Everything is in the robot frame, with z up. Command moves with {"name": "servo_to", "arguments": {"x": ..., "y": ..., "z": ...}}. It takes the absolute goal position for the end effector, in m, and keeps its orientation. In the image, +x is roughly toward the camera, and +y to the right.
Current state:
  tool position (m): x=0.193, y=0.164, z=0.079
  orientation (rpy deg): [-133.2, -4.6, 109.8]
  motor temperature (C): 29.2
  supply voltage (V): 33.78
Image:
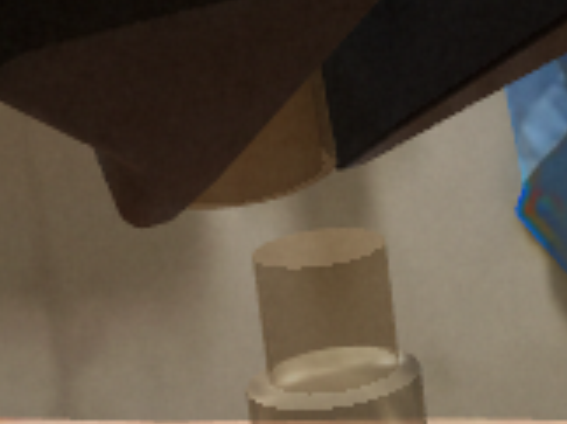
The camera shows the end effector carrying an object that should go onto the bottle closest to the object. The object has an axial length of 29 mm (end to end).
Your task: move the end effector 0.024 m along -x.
{"name": "servo_to", "arguments": {"x": 0.169, "y": 0.164, "z": 0.079}}
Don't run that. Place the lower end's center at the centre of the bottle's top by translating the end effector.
{"name": "servo_to", "arguments": {"x": 0.193, "y": 0.169, "z": 0.073}}
